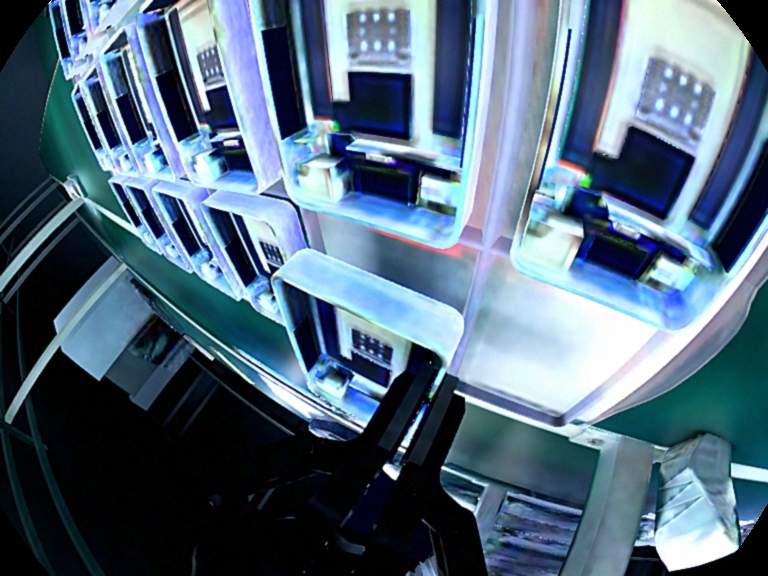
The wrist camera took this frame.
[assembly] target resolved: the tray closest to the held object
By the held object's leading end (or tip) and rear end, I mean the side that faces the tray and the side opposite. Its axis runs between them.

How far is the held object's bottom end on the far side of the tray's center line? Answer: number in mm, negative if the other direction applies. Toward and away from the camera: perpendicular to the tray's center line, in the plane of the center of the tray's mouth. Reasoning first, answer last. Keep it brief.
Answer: Leading end at (373, 351), tray at (386, 311)
Gap along the axis ≈ 26.1 mm
Pushed straight in, it lands at (397, 312)
Its miss has a component of 5.6 px closer to the camera
Scale that way ≈ 0.99 px/mm
Offset = 5.6 / 0.99 = 5.7 mm
Answer: -5.7

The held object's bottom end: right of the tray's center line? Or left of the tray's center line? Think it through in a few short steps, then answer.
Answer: Leading end at (373, 351), tray at (386, 311)
Gap along the axis ≈ 26.1 mm
Pushed straight in, it lands at (397, 312)
Its miss has a component of 9.6 px right
Scale that way ≈ 1.9 px/mm
Offset = 9.6 / 1.9 = 5.1 mm
Answer: Right

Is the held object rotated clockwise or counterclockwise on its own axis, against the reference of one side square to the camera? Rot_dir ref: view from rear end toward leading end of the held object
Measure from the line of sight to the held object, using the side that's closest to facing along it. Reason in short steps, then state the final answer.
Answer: Across its leading end, its midline runs from (316, 323) to (437, 381)
Square to the camera, that would run from (316, 314) to (432, 387)
So it's rolled about 14° counterclockwise
Answer: Counterclockwise

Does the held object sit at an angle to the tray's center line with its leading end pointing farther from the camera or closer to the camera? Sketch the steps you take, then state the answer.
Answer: Leading end at (373, 351)
10 mm back along its center line: (363, 367)
If it were straight, that would be at (363, 368)
The difference has a component of 0.4 px closer to the camera
At about 0.72 px/mm, that's 0.4 / 0.72 = 0.6 mm
Its rear end leans asin(0.6 / 10) = 3° that way, so its leading end points farther from the camera
Answer: Farther

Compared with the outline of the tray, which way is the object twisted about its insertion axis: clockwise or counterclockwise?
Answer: It's twisted clockwise.

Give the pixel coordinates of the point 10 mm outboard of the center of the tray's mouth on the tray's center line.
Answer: (377, 325)

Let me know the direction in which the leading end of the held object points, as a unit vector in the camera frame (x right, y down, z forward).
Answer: [0.46, -0.64, 0.61]
